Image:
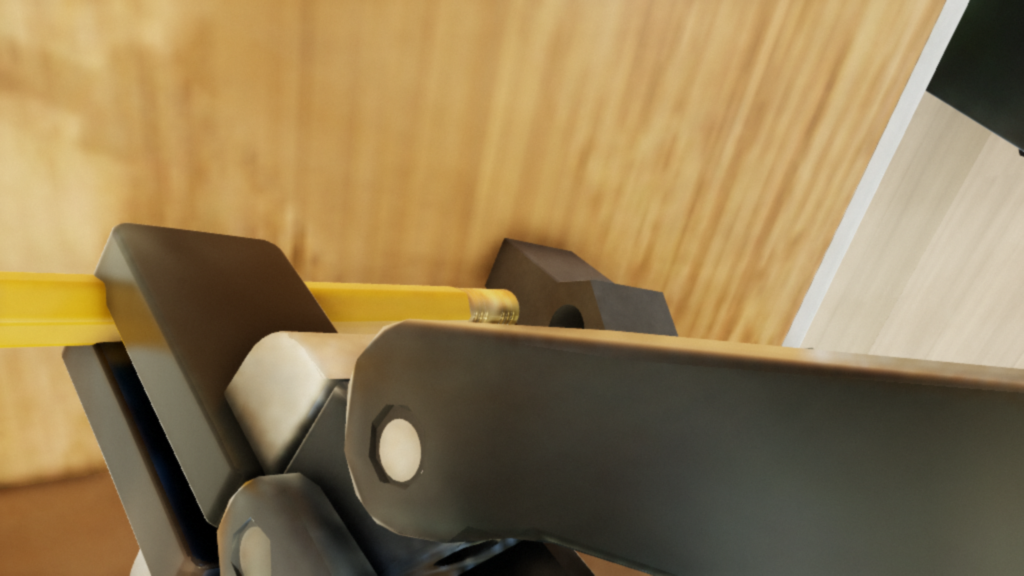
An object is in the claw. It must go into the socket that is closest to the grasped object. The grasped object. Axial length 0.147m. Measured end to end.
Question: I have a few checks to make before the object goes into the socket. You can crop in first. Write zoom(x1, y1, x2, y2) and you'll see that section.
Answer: zoom(270, 160, 620, 510)
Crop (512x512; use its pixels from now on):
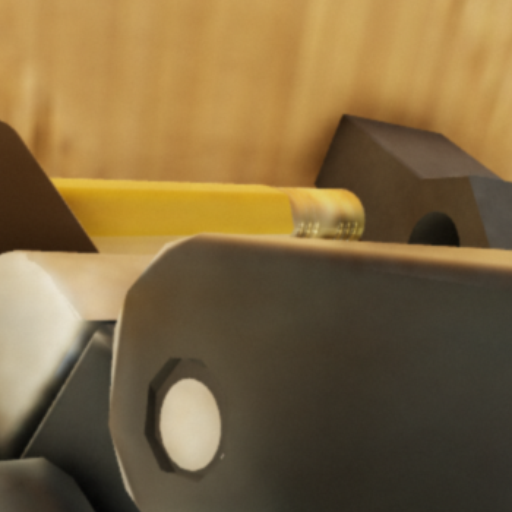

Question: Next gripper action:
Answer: Tilt the object's tail end 5° up in the image and 18° away from the camera, pivoting on its leading end. Move the object 2.6 mm down in the image and 3.4 mm toward the camera. Then guide it straight in.

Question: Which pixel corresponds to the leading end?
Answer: [341, 220]

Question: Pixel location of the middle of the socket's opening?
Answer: [432, 254]

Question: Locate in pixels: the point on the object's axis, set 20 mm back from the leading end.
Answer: [228, 220]

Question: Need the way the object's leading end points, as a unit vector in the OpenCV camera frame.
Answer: [0.60, 0.02, 0.80]

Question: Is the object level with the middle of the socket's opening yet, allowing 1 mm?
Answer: no

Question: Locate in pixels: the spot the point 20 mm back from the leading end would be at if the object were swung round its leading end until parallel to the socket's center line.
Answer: [195, 199]

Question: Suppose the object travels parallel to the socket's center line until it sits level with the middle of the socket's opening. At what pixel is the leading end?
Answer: [418, 231]
